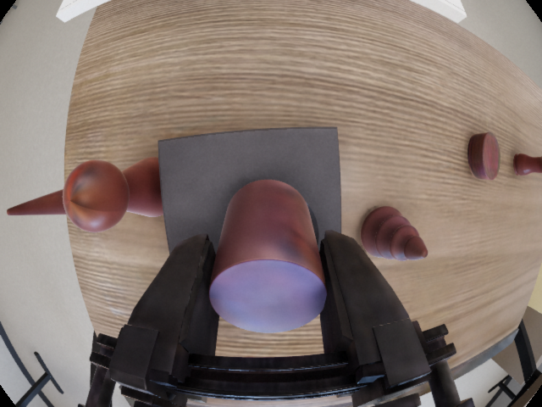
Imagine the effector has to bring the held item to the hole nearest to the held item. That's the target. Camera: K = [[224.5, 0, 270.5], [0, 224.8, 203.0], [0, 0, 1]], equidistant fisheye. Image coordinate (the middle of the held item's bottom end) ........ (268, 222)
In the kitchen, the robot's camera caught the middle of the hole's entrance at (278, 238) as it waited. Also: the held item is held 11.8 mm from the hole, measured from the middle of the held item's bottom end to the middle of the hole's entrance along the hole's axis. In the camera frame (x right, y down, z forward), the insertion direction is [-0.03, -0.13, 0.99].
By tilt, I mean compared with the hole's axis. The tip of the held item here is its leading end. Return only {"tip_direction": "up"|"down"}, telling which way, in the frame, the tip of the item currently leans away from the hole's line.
{"tip_direction": "up"}
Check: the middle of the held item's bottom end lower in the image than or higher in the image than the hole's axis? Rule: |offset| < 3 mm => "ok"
Higher
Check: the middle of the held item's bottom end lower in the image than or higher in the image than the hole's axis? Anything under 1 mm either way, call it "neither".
Higher
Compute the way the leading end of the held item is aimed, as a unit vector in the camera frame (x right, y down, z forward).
[0.00, -0.54, 0.84]
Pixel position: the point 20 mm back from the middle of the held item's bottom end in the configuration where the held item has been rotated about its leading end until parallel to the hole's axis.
(269, 234)
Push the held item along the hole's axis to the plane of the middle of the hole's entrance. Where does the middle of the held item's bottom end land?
(267, 217)
